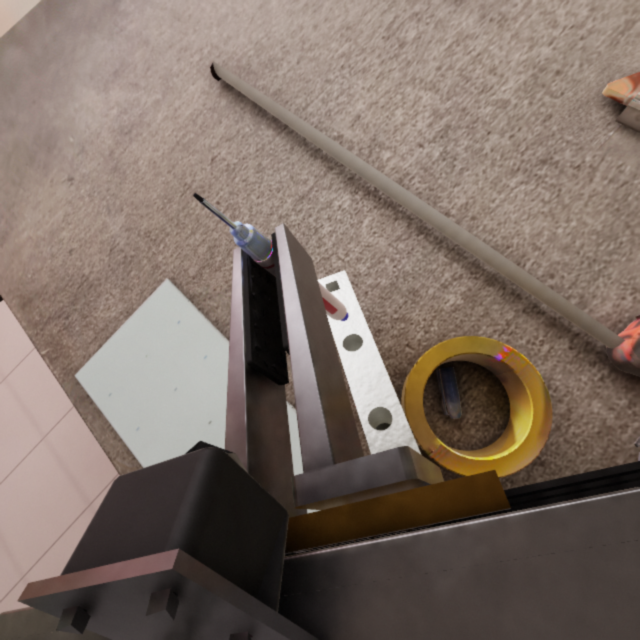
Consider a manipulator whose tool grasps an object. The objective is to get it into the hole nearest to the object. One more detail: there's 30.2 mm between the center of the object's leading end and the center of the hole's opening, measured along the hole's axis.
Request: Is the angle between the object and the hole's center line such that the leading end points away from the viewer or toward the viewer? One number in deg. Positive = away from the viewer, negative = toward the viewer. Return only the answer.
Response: 16

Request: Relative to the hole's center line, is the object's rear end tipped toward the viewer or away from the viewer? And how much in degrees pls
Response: 16° toward

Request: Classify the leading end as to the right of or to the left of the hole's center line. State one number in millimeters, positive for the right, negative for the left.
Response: 0.1

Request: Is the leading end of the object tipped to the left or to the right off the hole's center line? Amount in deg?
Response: 14° right

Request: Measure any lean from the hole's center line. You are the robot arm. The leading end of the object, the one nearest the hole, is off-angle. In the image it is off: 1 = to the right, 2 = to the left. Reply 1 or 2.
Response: 1
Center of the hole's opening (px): x=352, y=342
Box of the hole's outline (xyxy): [342, 334, 363, 351]
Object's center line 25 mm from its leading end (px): x=328, y=303
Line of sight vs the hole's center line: 34°
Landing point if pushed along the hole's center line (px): x=352, y=342
